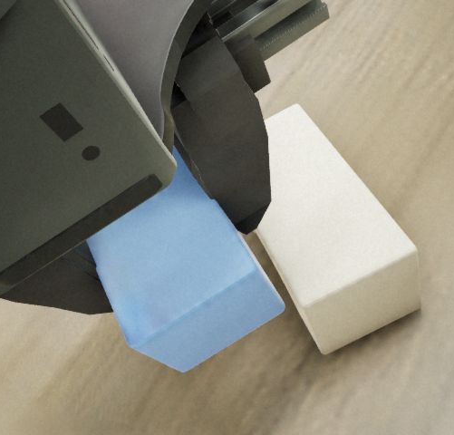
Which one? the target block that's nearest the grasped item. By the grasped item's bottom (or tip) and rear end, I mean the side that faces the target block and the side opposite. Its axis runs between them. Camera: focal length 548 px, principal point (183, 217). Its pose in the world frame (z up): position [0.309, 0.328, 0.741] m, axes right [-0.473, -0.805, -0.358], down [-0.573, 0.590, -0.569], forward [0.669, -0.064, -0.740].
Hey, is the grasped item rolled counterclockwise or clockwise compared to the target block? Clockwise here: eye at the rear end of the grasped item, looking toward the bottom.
Counterclockwise
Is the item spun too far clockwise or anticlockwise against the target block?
anticlockwise
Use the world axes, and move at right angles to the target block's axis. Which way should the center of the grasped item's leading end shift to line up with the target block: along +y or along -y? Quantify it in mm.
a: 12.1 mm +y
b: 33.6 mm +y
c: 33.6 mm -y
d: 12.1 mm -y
c
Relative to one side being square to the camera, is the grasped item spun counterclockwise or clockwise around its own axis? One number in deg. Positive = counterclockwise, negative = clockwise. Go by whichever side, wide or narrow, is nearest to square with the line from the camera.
-13
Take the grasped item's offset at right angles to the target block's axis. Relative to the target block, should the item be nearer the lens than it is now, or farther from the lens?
Farther
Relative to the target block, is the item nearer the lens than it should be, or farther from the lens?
Nearer
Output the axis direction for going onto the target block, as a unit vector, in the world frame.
[0.00, 0.00, -1.00]
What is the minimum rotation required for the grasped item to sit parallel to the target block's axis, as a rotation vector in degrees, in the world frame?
[6, 9, 0]
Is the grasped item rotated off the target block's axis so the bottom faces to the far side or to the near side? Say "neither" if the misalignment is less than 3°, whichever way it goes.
Far side
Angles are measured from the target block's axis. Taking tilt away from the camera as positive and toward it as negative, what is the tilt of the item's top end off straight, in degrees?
-10°
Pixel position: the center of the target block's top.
(299, 190)
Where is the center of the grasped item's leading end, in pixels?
(179, 242)
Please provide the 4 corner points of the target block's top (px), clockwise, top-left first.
(210, 147), (298, 100), (419, 248), (300, 308)
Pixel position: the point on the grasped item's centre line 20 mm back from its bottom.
(147, 209)
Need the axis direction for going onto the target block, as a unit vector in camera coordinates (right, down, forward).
[0.36, 0.57, 0.74]
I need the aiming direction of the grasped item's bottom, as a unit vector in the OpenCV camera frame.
[0.36, 0.41, 0.84]
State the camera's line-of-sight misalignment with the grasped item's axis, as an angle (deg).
31°
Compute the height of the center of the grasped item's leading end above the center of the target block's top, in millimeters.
6.6 mm
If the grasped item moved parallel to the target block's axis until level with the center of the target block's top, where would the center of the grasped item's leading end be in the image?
(188, 255)
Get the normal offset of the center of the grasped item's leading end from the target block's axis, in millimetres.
33.8 mm
